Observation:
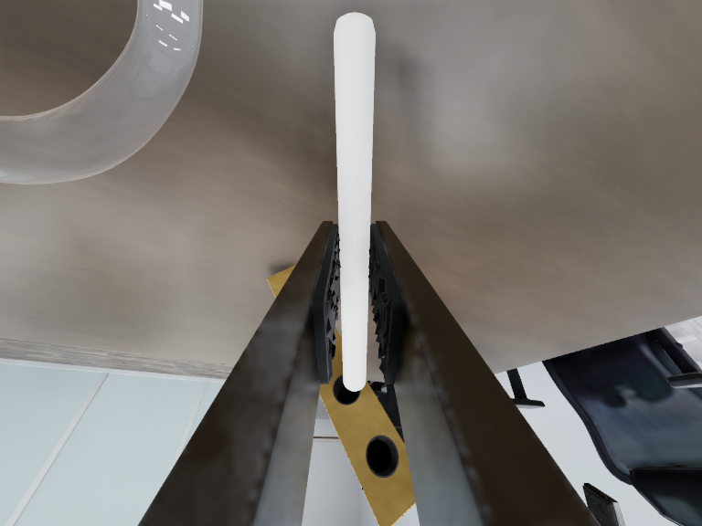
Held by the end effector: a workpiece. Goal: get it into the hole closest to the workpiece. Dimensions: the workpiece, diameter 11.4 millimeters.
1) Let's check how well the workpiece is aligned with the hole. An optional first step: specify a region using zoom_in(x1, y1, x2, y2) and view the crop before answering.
zoom_in(290, 320, 400, 430)
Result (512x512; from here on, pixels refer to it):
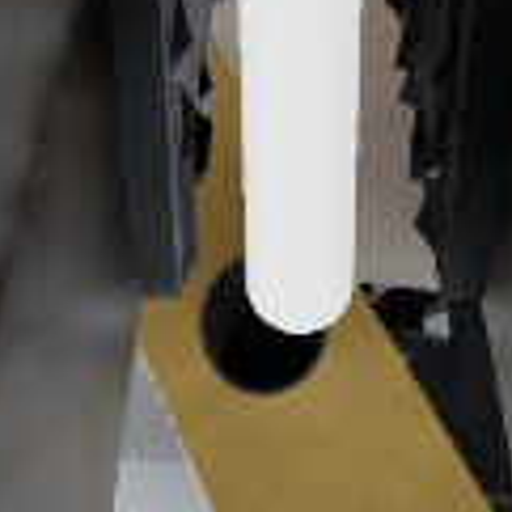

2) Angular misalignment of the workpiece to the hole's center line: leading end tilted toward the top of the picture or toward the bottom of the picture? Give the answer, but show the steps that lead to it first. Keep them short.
Leading end at (299, 288)
30 mm back along its center line: (299, 79)
If it were straight, that would be at (294, 205)
The difference has a component of 136.1 px toward the top of the picture
At about 10.92 px/mm, that's 136.1 / 10.92 = 12.5 mm
Its rear end leans asin(12.5 / 30) = 25° that way, so its leading end points toward the bottom of the picture
So: Down

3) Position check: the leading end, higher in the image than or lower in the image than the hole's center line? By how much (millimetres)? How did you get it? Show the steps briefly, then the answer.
Leading end at (299, 288), hole at (264, 320)
Gap along the axis ≈ 4.5 mm
Pushed straight in, it lands at (300, 298)
Its miss has a component of 22.2 px toward the top of the picture
Scale that way ≈ 9.93 px/mm
Offset = 22.2 / 9.93 = 2.2 mm
So: Higher, 2.2 mm

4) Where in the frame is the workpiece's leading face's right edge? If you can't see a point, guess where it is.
(351, 288)

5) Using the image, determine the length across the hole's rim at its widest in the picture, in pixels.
133 px

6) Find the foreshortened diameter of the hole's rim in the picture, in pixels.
118 px

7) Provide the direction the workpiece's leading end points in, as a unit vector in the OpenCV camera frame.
[0.01, 0.90, 0.43]
